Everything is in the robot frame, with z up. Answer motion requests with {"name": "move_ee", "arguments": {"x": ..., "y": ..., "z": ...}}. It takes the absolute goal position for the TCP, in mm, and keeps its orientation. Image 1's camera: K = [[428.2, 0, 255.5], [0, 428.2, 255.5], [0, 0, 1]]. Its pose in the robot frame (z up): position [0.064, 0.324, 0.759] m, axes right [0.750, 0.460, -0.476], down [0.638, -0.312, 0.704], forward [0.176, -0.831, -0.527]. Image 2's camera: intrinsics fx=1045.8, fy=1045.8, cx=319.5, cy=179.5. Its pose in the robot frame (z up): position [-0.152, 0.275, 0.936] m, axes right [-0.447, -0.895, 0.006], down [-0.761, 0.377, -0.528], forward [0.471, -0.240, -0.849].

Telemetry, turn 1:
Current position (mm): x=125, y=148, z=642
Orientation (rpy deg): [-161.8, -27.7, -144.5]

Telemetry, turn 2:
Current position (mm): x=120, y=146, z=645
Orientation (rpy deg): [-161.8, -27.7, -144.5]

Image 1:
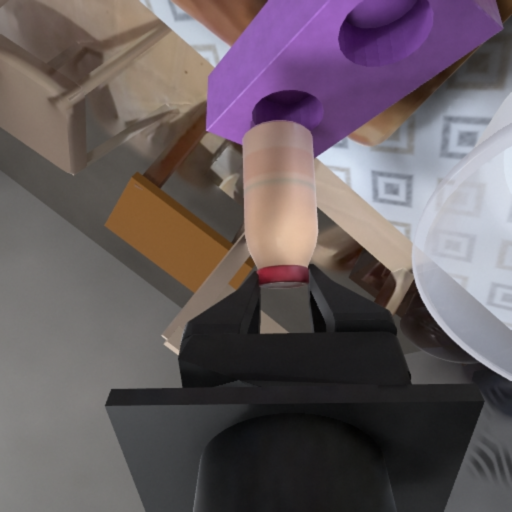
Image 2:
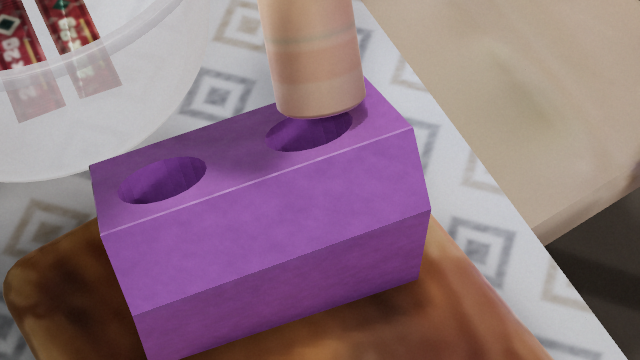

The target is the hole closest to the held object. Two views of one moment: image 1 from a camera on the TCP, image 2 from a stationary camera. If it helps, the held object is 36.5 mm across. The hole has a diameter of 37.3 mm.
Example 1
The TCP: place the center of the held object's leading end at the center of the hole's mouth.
{"name": "move_ee", "arguments": {"x": 117, "y": 154, "z": 637}}
